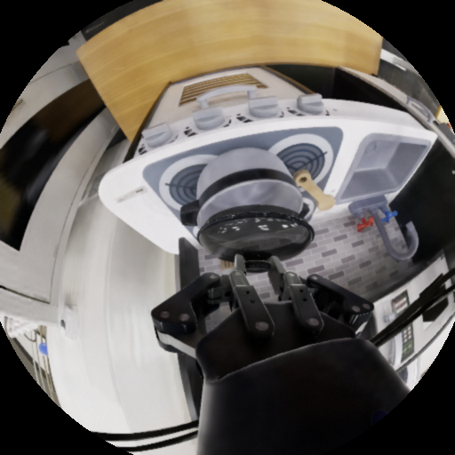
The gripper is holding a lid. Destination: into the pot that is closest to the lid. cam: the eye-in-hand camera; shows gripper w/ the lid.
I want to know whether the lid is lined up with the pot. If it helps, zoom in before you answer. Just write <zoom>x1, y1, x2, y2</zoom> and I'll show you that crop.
<zoom>110, 100, 320, 310</zoom>
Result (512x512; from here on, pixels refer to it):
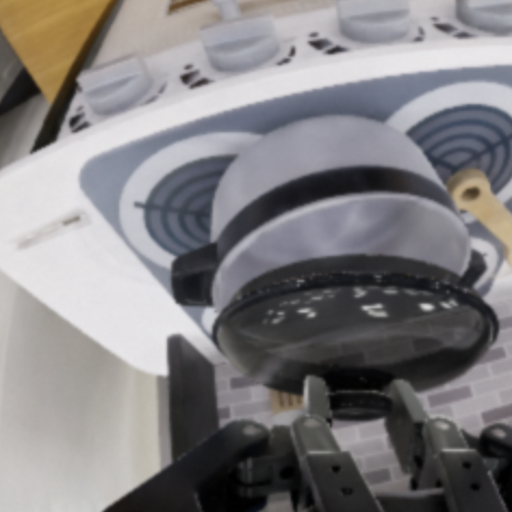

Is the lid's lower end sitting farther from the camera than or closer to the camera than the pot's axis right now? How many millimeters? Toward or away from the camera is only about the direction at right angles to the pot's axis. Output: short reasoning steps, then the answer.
Leading end at [355, 325], pot at [346, 289]
Gap along the axis ≈ 21.9 mm
Pushed straight in, it lands at [344, 282]
Its miss has a component of 7.2 px closer to the camera
Scale that way ≈ 1.07 px/mm
Offset = 7.2 / 1.07 = 6.7 mm
Answer: closer, 6.7 mm
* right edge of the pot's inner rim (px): [465, 259]
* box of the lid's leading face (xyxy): [227, 253, 482, 365]
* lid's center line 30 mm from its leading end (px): [356, 393]
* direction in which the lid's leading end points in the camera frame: [0.05, -0.90, 0.44]
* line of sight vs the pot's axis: 61 degrees
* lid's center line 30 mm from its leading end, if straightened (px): [370, 391]
